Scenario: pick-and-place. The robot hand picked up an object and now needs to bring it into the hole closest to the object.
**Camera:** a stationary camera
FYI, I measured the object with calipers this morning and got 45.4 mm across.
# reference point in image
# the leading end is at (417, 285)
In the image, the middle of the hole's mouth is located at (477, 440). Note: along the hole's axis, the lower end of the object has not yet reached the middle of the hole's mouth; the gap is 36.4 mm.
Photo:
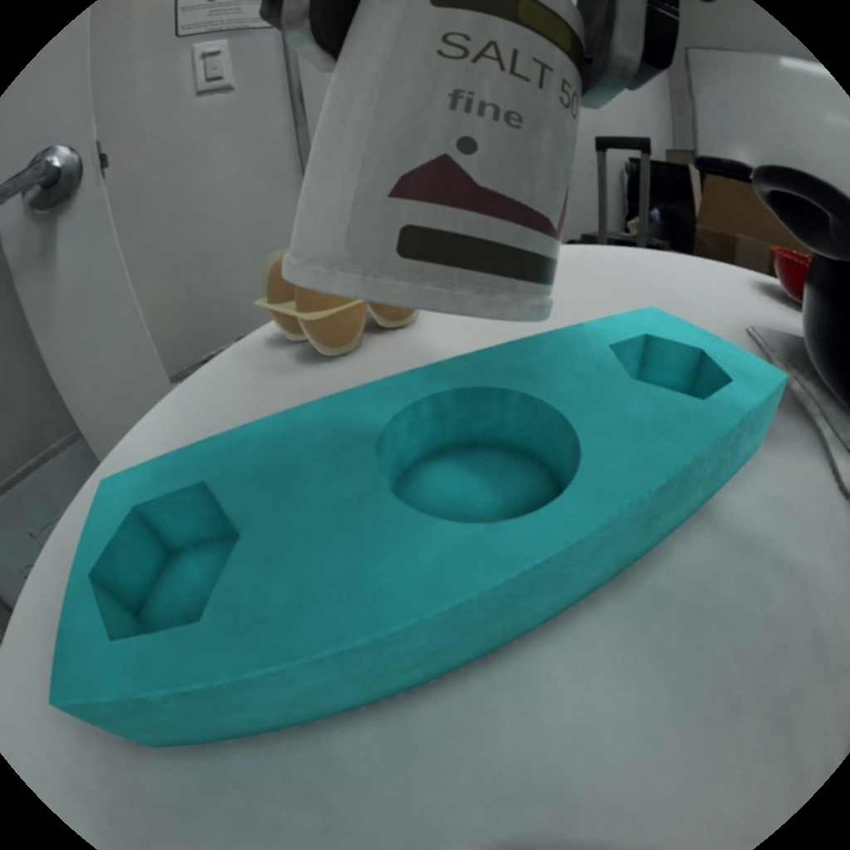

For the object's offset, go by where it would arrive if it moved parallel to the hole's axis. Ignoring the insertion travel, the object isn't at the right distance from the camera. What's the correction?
Move it farther from the camera.

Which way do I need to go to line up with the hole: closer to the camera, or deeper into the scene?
Deeper into the scene.

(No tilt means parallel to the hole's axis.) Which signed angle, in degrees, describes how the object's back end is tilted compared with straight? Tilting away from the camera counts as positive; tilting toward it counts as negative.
+9°

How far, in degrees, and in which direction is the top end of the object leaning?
16° to the right

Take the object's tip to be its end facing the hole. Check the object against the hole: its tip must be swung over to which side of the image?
Right

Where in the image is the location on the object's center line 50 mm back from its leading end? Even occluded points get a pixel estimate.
(466, 27)

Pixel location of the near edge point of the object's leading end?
(413, 309)

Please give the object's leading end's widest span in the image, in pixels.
271 px

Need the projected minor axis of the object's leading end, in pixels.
36 px

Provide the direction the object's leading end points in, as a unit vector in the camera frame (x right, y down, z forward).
[-0.17, 0.87, 0.47]

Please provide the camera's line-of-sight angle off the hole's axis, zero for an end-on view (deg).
51°

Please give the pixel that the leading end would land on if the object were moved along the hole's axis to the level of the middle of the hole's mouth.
(437, 450)
